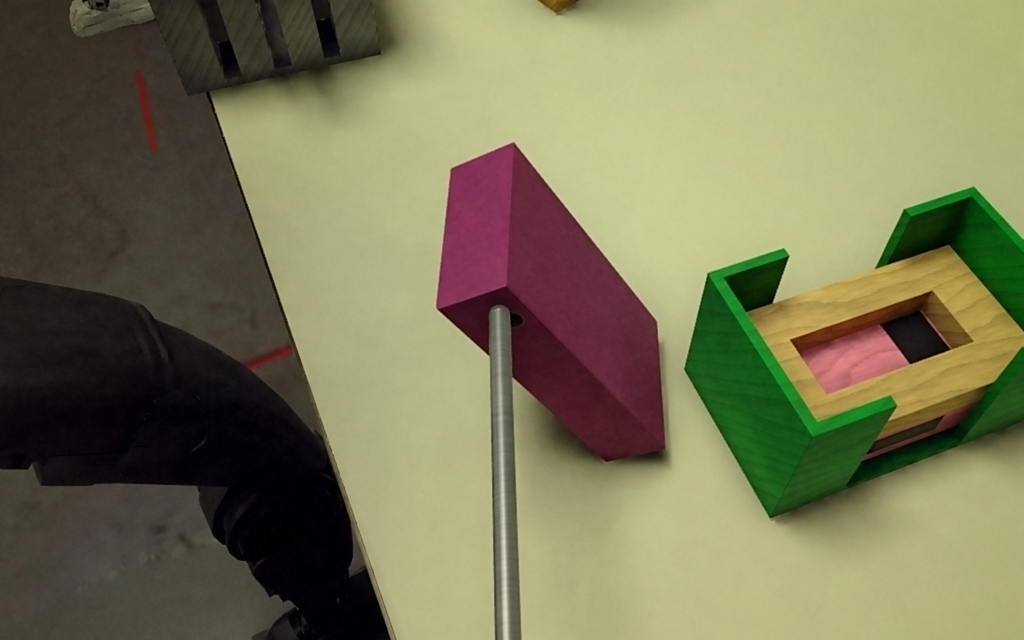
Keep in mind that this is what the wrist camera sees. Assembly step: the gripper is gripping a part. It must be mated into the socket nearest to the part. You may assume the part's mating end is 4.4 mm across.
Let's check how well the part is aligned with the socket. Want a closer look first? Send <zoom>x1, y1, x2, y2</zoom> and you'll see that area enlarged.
<zoom>390, 210, 630, 450</zoom>
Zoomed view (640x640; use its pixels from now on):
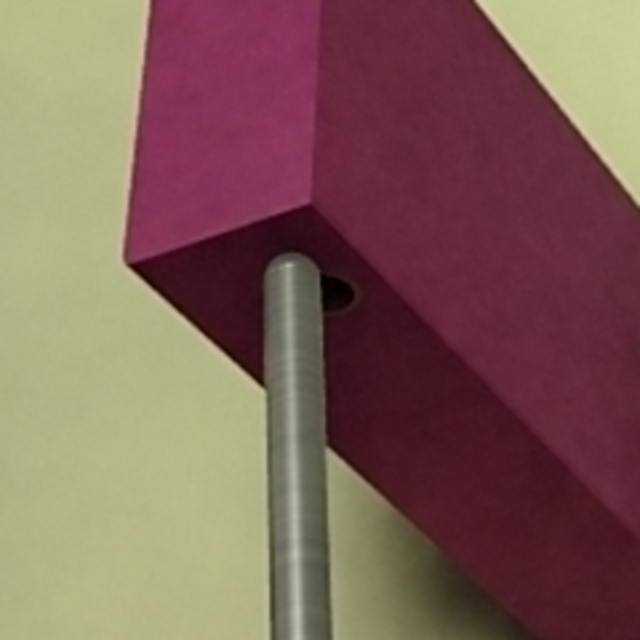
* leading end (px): (291, 259)
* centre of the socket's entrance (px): (323, 294)
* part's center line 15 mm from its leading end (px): (295, 417)
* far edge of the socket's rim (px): (322, 312)
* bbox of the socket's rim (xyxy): [291, 275, 354, 312]
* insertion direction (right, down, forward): [0.04, -0.82, 0.58]
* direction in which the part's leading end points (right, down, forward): [-0.03, -0.79, 0.61]
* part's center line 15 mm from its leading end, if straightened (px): (281, 421)
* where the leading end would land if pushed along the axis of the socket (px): (292, 243)
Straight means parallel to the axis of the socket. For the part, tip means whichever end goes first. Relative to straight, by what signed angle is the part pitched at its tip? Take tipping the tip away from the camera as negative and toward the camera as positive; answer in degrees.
-2°
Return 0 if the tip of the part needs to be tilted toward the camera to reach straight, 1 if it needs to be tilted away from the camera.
0
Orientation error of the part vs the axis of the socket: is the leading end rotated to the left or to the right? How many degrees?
left, 4°
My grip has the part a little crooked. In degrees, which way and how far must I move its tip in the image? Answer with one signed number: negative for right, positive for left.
-4°
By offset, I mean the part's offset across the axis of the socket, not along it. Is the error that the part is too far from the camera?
No
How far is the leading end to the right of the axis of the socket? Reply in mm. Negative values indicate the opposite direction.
-3
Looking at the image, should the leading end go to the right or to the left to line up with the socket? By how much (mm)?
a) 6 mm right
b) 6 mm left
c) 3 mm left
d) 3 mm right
d
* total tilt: 4°
